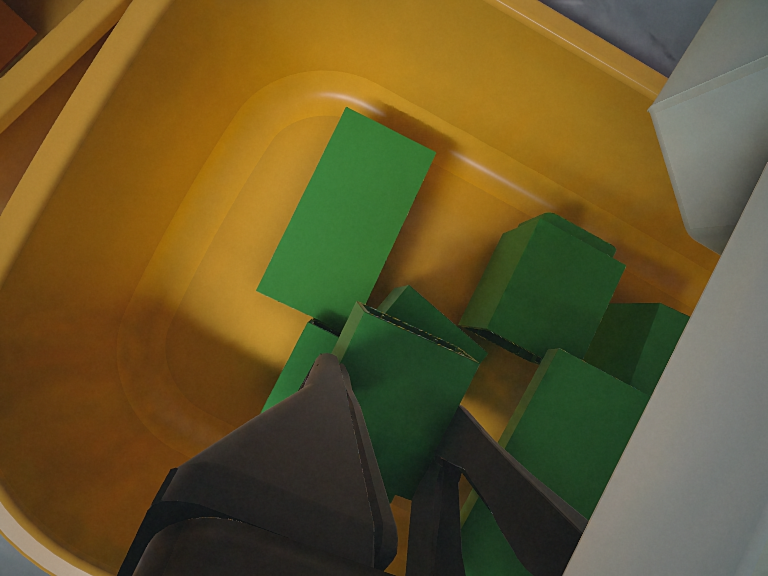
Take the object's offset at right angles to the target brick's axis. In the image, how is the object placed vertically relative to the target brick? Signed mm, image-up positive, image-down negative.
+6.5 mm

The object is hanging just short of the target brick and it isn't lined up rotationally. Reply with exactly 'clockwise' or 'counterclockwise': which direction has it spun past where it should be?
counterclockwise

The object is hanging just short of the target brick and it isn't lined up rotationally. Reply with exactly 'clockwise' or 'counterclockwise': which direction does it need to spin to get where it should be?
clockwise

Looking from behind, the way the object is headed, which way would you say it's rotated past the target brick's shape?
Counterclockwise.

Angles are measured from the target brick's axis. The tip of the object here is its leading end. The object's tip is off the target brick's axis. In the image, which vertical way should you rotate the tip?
Down

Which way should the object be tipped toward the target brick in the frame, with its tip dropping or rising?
dropping

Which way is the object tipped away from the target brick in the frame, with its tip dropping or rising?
rising

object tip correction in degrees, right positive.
4

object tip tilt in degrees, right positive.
-4

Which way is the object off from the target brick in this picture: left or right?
right

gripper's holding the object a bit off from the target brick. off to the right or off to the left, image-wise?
to the right

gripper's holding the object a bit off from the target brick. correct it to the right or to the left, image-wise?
to the left
